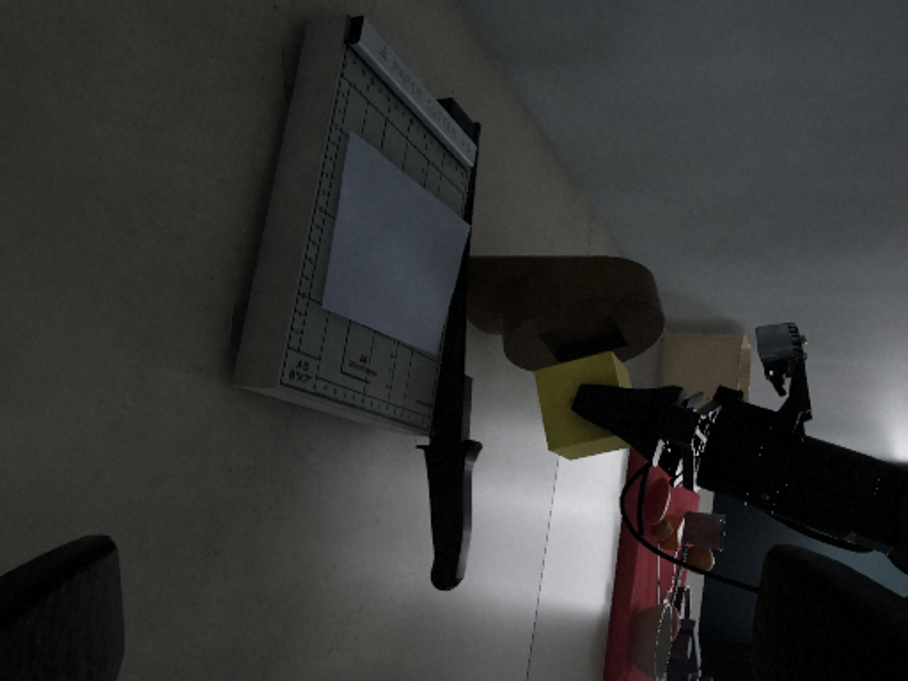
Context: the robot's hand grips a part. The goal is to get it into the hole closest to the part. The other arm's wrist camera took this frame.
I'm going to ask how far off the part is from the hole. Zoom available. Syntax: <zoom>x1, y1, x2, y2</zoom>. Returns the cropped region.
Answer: <zoom>450, 280, 700, 530</zoom>
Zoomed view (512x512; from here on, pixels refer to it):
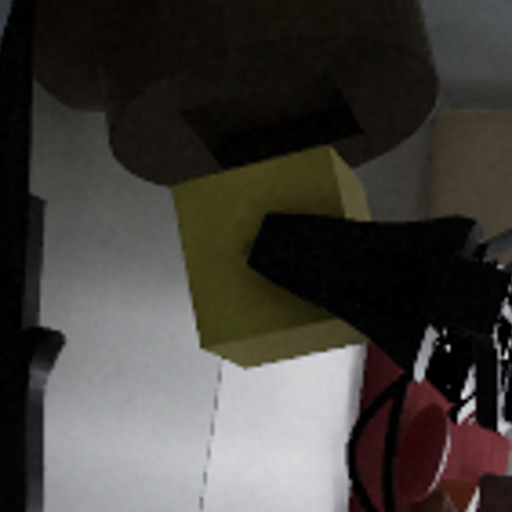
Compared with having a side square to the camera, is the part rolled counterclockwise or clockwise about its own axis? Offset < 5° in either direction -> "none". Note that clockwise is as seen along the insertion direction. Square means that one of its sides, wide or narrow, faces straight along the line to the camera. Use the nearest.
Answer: counterclockwise
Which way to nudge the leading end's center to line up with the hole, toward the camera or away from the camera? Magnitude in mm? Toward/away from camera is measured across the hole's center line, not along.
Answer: Hard to tell from this view: probably between 17 mm away and 31 mm away. A closer look or another angle would help.
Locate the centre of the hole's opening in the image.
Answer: (273, 122)
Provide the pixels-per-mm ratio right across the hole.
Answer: 2.6
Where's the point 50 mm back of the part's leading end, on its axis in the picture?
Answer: (296, 314)
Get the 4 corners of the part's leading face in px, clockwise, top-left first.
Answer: (170, 184), (329, 143), (362, 182), (215, 218)
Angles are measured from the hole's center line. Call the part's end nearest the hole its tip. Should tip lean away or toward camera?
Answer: away
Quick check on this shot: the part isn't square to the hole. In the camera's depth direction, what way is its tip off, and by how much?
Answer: Toward the camera, 9°
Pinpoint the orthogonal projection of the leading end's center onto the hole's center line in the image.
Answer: (290, 208)
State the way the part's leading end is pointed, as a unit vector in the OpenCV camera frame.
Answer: [-0.15, -0.93, 0.33]
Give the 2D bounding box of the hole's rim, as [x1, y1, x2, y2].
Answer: [178, 69, 364, 170]
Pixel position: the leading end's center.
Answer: (269, 183)
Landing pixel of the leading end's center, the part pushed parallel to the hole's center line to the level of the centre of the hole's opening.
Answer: (252, 95)
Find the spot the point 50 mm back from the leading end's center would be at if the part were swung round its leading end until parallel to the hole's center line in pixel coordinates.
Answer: (292, 309)
